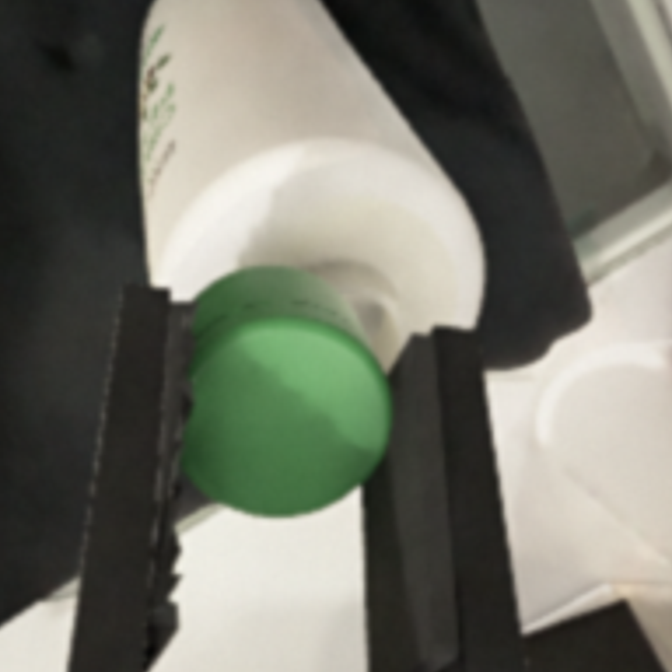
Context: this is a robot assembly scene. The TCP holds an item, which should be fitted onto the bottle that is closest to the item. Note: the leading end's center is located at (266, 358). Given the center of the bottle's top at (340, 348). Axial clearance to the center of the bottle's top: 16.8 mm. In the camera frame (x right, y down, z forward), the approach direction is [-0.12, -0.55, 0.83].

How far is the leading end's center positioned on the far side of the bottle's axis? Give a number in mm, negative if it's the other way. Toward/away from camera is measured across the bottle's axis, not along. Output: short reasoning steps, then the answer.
Leading end at (266, 358), bottle at (340, 348)
Gap along the axis ≈ 16.8 mm
Pushed straight on, it lands at (254, 309)
Its miss has a component of 64.3 px towards the camera
Scale that way ≈ 4.78 px/mm
Offset = 64.3 / 4.78 = 13.5 mm
=> -13.5
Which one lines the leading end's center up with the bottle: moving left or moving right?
Right
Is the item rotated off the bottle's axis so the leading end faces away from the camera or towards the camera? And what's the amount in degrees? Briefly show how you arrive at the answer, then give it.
If it were straight, the item would be seen about 32° from end-on
It's seen about 23° from end-on
Its rear end leans 32 - 23 = 9° towards the camera, so its leading end points away from the camera
=> Away, 9 degrees
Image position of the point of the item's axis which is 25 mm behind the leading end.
(283, 424)
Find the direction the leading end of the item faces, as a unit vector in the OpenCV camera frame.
[-0.07, -0.42, 0.90]
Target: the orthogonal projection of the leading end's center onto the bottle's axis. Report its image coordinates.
(360, 398)
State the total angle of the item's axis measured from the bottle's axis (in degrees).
9 degrees
